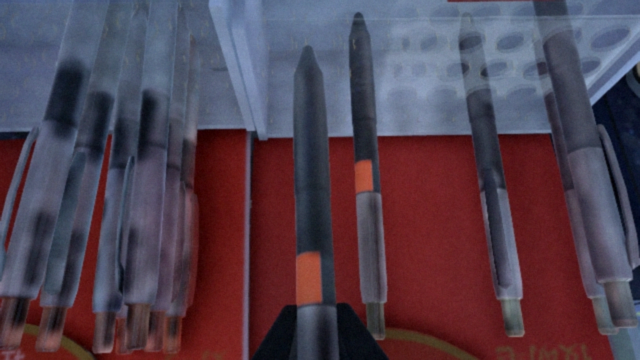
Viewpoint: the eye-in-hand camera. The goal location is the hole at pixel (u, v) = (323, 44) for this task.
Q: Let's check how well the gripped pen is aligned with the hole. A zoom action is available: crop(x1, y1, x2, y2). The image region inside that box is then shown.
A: crop(230, 0, 360, 130)
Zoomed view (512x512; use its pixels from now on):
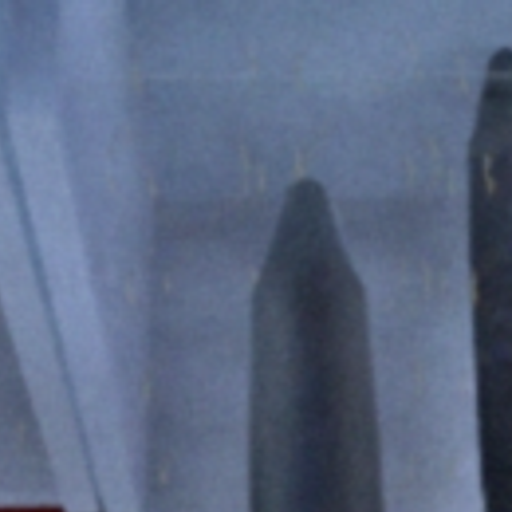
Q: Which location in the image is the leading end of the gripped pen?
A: x=305, y=187
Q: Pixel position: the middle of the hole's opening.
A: x=367, y=176
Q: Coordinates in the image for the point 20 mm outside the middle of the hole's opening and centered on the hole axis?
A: x=374, y=360
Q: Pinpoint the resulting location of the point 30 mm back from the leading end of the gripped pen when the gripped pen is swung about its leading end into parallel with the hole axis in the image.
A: x=310, y=479
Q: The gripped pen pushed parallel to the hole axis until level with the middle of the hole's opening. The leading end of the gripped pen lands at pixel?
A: x=305, y=156
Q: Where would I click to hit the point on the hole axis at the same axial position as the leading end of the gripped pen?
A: x=368, y=206
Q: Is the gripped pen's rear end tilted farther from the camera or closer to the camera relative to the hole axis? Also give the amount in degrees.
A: closer, 5.3 degrees
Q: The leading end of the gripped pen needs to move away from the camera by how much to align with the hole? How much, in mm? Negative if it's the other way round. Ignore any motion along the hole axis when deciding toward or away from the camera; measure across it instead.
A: 3
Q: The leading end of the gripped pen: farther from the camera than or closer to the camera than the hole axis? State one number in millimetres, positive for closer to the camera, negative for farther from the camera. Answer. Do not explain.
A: 3
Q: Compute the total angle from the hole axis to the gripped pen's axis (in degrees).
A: 5.3 degrees
